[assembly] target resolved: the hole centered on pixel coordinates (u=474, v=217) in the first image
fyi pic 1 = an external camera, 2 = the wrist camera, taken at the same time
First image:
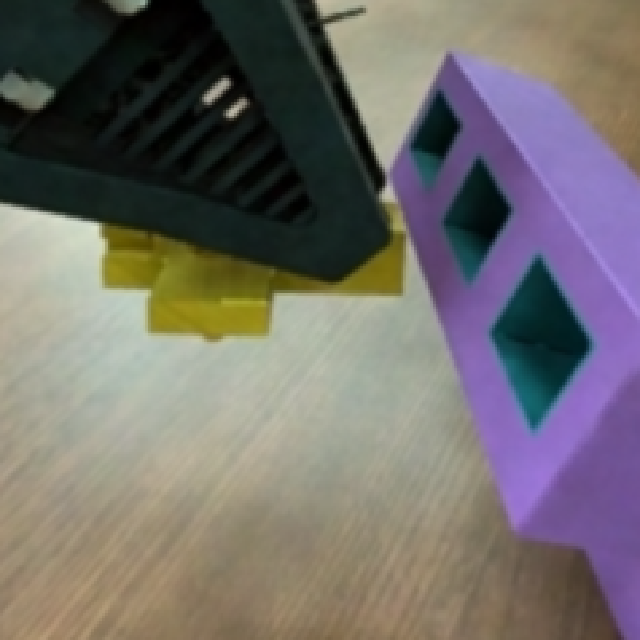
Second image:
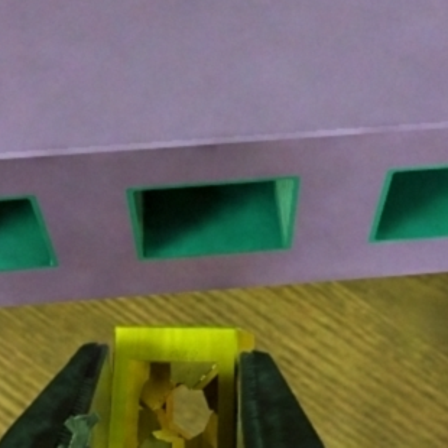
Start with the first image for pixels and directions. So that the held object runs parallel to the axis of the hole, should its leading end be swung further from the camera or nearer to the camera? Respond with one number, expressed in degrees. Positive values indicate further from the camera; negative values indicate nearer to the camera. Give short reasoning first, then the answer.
If it were straight, the held object would be seen about 67° from end-on
It's seen about 83° from end-on
Its rear end leans 83 - 67 = 16° further from the camera, so its leading end points nearer to the camera
So: 16
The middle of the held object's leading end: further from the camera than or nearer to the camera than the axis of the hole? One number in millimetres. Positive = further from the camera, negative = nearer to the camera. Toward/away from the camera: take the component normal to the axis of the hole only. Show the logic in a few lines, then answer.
The first image: leading end at (400, 247), hole at (474, 217)
The second image: leading end at (187, 329), hole at (214, 221)
Let g be the gap along the axis, d the offset away from the first image's camera, and s the offset downward in the first image
s ≈ 9.3 mm
In the first image it looks 12.0 mm out along the axis: 0.88 g + 0.47 d - 0.02 s = 12.0
In the second image it looks -4.9 mm across the axis (right is positive): -0.89 d + 0.46 s = -4.9
Solving: g = 8.3 mm, d = 10.3 mm
So: 10.3
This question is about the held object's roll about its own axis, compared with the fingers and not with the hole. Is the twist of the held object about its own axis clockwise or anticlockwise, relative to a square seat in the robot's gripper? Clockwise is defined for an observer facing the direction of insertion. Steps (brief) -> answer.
Across its leading end, its midline runs from (398, 278) to (401, 215)
Square in the fingers, that would run from (397, 274) to (402, 218)
So it's rolled about 12° anticlockwise
So: Anticlockwise
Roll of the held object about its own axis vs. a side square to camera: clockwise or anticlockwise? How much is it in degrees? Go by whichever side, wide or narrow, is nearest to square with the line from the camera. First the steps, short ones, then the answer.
Across its leading end, its midline runs from (398, 278) to (401, 215)
Square to the camera, that would run from (400, 281) to (400, 213)
So it's rolled about 23° clockwise
So: Clockwise, 23 deg
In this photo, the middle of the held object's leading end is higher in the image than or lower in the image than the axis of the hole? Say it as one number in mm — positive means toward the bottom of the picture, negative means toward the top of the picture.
9.3
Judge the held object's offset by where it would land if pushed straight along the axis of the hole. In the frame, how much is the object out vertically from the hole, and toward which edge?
9.3 mm, toward the bottom edge
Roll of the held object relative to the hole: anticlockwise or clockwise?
Anticlockwise
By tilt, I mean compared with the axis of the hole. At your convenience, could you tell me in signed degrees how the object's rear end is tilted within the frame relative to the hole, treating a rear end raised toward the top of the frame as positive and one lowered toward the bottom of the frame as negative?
-15°
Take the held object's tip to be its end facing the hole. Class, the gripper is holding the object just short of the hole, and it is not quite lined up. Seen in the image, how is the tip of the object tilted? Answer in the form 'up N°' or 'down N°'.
up 15°
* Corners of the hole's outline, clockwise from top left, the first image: (478, 155), (512, 211), (469, 284), (442, 222)
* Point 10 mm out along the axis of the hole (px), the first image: (426, 202)
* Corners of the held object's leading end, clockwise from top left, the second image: (114, 325), (237, 326), (254, 333), (144, 331)
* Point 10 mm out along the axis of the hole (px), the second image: (220, 292)
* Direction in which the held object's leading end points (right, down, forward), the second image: [0.03, -0.94, 0.34]
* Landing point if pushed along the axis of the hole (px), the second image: (184, 273)
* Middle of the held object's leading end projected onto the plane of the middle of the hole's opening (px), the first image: (438, 257)
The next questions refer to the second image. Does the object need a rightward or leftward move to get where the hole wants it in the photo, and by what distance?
Rightward, 4.5 mm
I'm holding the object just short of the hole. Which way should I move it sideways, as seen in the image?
Right.
